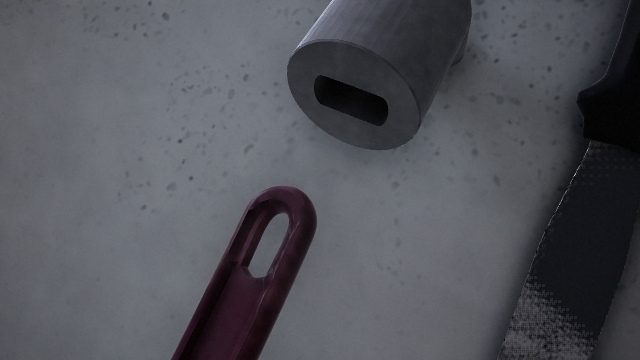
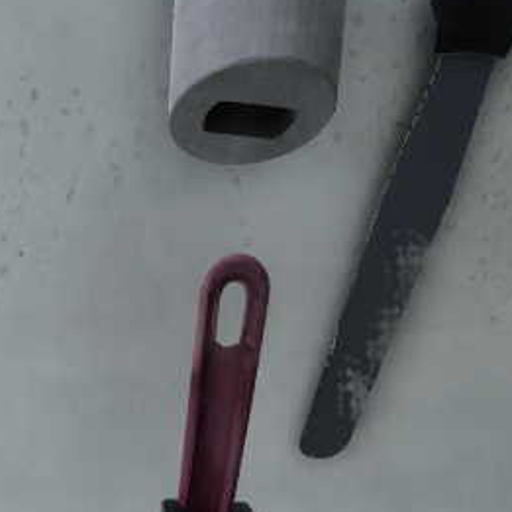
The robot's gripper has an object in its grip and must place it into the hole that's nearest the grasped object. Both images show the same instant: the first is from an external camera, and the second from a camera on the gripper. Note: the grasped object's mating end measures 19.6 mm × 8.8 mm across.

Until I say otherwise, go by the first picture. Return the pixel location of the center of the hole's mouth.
(350, 100)
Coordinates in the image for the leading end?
(296, 188)
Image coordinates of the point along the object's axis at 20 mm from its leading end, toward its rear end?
(262, 259)
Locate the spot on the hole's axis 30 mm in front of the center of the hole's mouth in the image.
(301, 179)
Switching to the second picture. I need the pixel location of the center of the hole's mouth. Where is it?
(248, 120)
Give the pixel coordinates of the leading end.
(238, 253)
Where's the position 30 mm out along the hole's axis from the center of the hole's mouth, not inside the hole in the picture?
(239, 240)
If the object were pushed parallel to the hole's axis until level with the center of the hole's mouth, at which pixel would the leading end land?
(248, 120)
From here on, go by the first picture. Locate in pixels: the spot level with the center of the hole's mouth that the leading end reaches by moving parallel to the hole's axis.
(350, 100)
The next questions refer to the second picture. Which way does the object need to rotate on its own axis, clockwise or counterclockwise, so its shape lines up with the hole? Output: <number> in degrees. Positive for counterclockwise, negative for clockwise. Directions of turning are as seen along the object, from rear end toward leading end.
-13
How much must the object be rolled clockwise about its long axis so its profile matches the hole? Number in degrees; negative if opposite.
13
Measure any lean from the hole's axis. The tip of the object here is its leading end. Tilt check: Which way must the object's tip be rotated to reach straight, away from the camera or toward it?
The tip must be rotated 14° away from the camera.
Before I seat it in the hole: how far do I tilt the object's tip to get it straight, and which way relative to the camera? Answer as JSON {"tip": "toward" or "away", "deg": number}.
{"tip": "away", "deg": 14}
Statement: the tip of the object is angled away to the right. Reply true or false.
true
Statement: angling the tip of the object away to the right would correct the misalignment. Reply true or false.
false
